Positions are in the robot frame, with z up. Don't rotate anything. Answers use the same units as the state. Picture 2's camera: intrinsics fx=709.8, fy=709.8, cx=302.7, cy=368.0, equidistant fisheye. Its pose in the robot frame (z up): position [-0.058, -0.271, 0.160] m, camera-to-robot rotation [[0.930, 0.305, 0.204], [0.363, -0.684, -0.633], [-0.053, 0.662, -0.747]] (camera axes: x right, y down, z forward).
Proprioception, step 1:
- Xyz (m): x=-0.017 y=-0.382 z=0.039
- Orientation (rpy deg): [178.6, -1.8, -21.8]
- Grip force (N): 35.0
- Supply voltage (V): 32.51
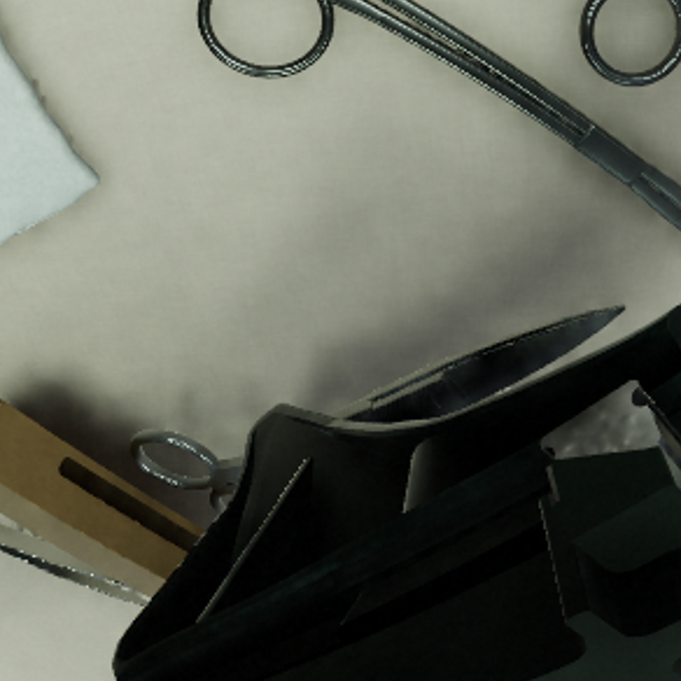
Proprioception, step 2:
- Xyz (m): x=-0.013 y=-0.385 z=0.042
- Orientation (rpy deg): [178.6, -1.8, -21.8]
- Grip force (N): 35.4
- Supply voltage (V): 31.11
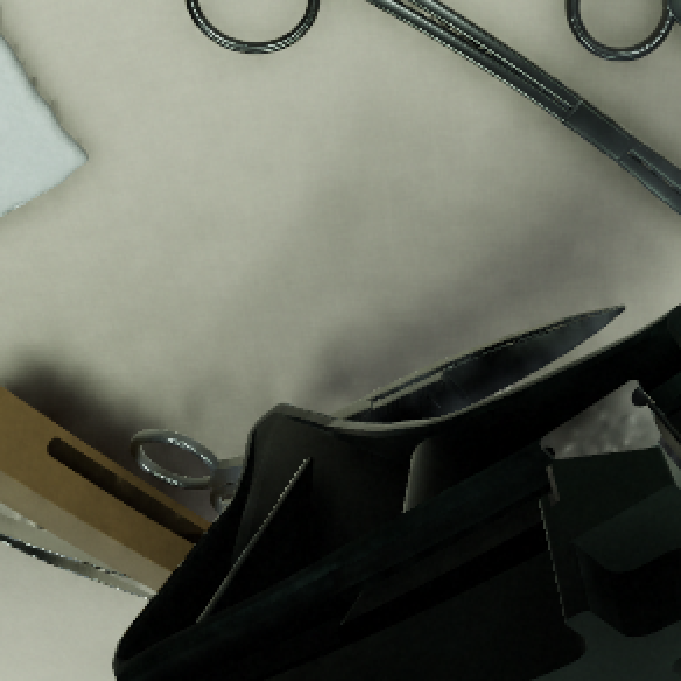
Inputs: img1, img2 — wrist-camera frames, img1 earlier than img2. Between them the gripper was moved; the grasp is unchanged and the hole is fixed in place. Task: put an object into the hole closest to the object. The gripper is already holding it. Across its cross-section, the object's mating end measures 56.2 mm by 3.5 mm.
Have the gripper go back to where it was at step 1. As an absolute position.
x=-0.017 y=-0.382 z=0.039
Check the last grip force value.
35.4 N
